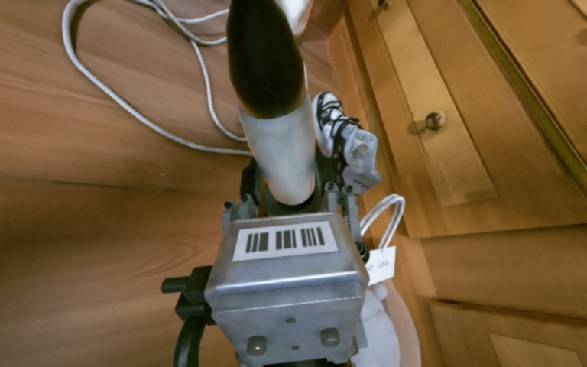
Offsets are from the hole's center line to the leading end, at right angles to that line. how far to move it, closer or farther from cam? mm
farther, 6 mm
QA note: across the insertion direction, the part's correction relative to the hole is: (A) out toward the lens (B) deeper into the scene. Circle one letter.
B
